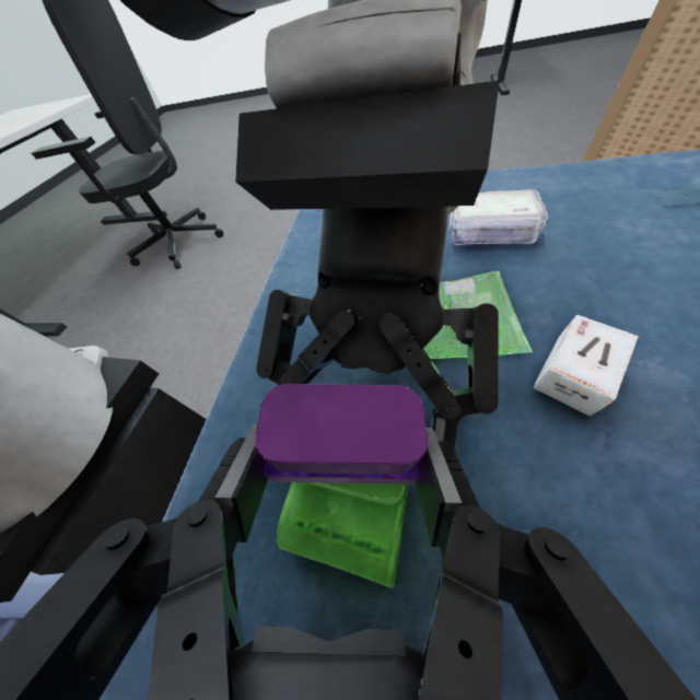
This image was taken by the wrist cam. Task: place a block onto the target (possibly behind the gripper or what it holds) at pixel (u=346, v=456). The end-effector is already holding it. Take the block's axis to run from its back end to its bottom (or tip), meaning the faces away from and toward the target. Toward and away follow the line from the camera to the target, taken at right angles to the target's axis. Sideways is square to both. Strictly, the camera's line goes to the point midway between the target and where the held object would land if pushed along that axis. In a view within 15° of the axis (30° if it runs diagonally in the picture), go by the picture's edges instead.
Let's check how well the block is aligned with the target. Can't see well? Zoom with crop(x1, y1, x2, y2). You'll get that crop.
crop(220, 350, 480, 610)
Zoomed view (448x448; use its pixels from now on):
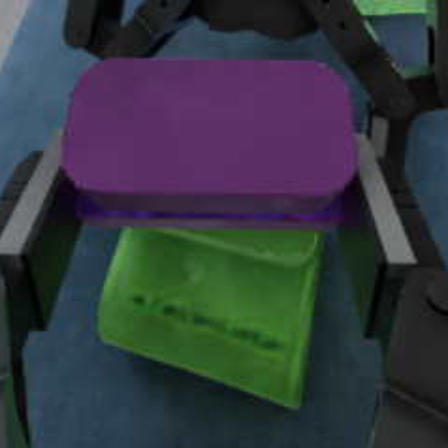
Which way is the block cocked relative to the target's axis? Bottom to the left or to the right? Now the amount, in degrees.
left, 5°
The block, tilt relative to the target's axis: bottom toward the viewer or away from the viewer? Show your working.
Bottom at (212, 167)
30 mm back along its center line: (210, 137)
If it were straight, that would be at (191, 131)
The difference has a component of 15.1 px toward the viewer
At about 4.06 px/mm, that's 15.1 / 4.06 = 3.7 mm
Its back end leans asin(3.7 / 30) = 7° that way, so its bottom points away from the viewer
=> away
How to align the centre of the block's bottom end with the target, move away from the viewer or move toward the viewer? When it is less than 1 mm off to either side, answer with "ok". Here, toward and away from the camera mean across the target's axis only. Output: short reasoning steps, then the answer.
Bottom at (212, 167), target at (217, 183)
Gap along the axis ≈ 7.4 mm
Pushed straight on, it lands at (216, 174)
Its miss has a component of 7.9 px away from the viewer
Scale that way ≈ 3.38 px/mm
Offset = 7.9 / 3.38 = 2.3 mm
=> toward
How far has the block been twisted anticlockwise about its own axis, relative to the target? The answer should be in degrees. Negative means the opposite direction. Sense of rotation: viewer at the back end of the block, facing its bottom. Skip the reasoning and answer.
14
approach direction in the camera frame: [0.15, 0.57, 0.81]
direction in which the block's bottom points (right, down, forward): [0.00, 0.53, 0.85]
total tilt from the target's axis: 9°
